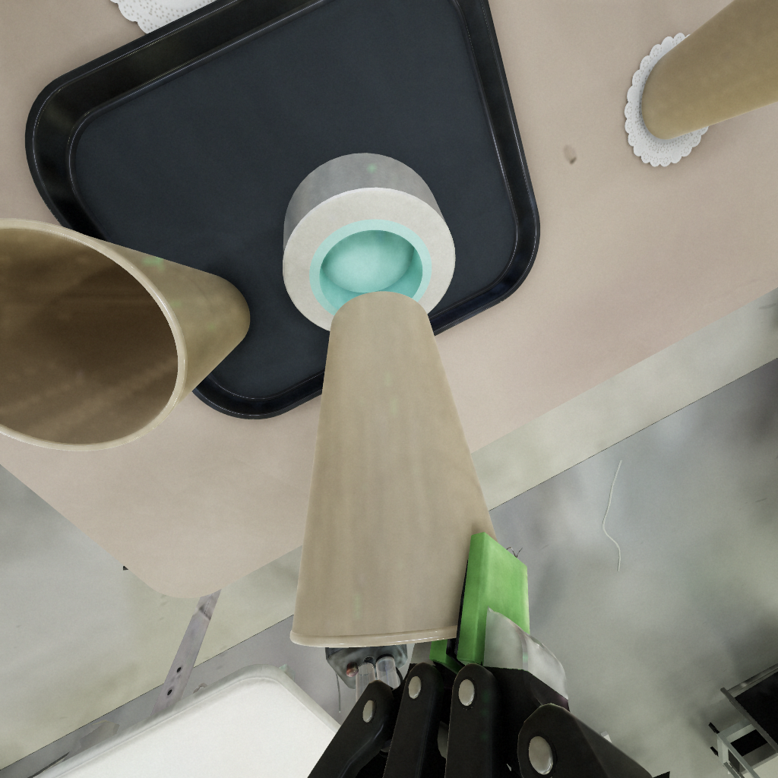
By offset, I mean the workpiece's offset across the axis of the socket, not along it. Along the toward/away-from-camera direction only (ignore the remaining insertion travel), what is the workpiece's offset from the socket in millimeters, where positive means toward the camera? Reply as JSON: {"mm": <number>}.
{"mm": -13.7}
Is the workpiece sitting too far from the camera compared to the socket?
Yes
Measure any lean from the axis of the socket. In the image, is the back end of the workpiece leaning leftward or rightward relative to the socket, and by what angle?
Leftward, 5°
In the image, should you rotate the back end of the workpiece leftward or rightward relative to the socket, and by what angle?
Rightward, 5°
